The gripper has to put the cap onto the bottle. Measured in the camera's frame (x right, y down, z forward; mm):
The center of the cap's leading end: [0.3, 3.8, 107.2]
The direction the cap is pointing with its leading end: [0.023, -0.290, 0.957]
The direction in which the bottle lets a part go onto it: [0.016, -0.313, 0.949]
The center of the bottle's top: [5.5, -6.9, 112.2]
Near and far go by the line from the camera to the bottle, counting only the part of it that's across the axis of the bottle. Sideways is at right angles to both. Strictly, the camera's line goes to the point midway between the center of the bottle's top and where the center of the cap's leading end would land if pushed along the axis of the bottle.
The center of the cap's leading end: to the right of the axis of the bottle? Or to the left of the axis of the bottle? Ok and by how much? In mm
5.4 mm left
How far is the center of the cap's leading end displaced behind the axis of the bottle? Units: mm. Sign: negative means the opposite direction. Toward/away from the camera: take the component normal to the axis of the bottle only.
8.4
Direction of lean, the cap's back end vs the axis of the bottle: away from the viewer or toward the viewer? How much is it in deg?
1° toward
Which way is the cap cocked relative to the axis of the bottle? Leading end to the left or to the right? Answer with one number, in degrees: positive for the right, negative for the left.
0
